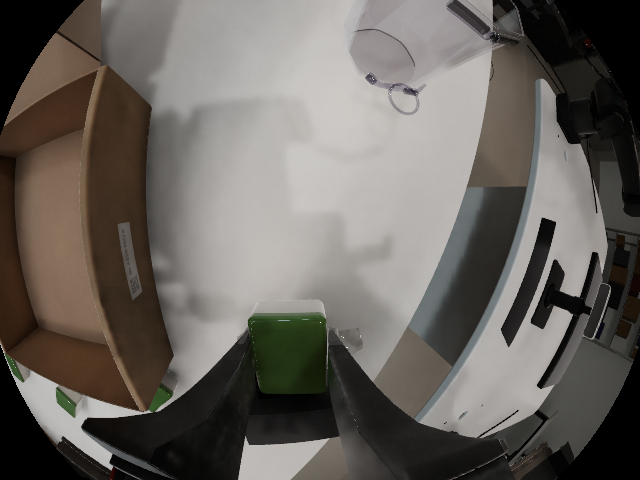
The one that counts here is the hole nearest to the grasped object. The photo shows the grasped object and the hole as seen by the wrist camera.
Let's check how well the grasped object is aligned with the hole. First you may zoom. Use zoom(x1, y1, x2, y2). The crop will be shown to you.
zoom(210, 280, 370, 440)
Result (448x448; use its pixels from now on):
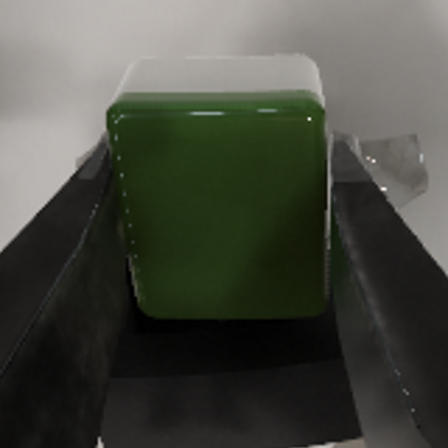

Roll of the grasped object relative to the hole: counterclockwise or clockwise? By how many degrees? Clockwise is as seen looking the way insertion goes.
Clockwise, 8°

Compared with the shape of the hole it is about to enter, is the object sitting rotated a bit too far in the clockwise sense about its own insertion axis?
Yes

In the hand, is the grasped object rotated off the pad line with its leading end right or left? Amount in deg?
Left, 1°

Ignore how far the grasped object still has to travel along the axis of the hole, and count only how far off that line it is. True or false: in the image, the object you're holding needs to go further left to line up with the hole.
True

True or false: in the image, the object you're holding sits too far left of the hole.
False

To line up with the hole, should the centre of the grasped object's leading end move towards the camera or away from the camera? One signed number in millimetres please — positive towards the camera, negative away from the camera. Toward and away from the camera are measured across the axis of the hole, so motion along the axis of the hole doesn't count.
-7

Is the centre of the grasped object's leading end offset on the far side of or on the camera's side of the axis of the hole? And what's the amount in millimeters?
Camera's side, 7 mm

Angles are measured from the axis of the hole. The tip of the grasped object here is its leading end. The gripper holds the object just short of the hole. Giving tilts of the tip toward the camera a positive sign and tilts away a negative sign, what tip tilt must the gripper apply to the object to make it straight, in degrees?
-3°
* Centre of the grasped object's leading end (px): (235, 285)
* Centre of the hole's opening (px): (206, 289)
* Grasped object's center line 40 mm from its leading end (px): (218, 100)
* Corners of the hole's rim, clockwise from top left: (123, 257), (281, 247), (302, 320), (120, 334)
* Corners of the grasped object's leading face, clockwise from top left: (157, 251), (317, 248), (326, 320), (142, 322)
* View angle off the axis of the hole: 45°
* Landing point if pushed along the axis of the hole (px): (237, 310)
